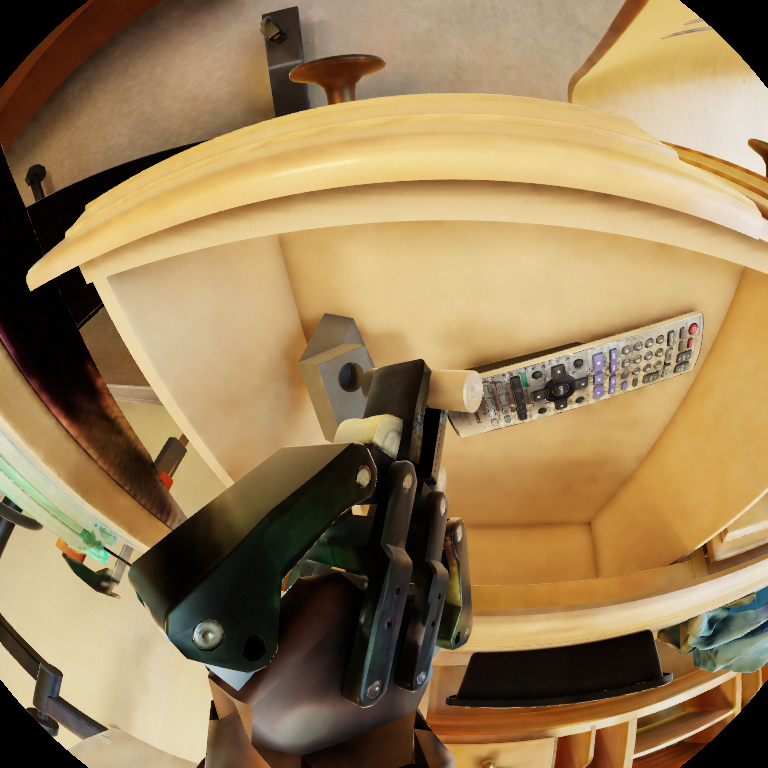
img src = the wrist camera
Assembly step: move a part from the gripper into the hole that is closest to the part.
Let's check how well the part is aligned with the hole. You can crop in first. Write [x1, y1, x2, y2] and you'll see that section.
[270, 250, 520, 500]
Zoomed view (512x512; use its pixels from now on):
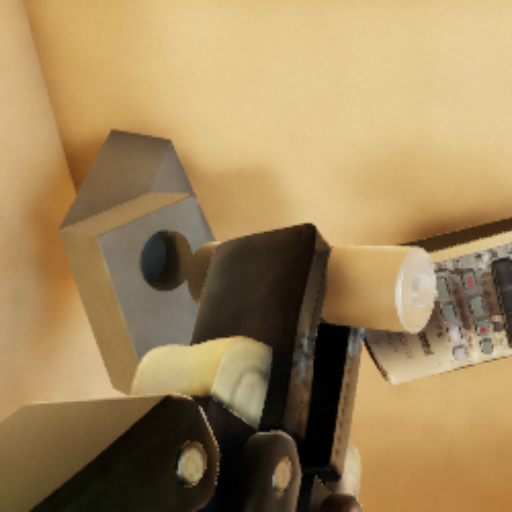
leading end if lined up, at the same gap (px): [235, 272]
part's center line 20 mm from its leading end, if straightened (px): [274, 288]

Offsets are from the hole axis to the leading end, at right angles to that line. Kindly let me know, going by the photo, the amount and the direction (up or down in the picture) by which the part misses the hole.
Down, 1.7 mm

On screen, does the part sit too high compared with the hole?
No
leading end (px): [210, 276]

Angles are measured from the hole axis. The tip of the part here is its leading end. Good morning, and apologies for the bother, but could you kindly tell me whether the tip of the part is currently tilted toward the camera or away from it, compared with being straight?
Toward

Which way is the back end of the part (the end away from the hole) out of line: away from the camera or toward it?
Away from the camera
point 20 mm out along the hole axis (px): [215, 269]
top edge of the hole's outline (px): [172, 229]
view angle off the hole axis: 33 degrees
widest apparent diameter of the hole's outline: 62 px
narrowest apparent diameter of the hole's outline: 52 px

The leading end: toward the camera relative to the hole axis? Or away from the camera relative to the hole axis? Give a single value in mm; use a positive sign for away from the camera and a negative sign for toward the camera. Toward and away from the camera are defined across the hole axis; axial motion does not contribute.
-6.2

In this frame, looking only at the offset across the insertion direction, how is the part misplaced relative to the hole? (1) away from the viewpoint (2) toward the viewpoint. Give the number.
2
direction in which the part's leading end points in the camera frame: [-0.73, -0.05, 0.68]
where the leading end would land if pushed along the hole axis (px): [144, 263]
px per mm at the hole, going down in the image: 4.1
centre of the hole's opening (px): [167, 260]
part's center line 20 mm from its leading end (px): [286, 281]
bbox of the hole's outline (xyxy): [140, 229, 192, 291]
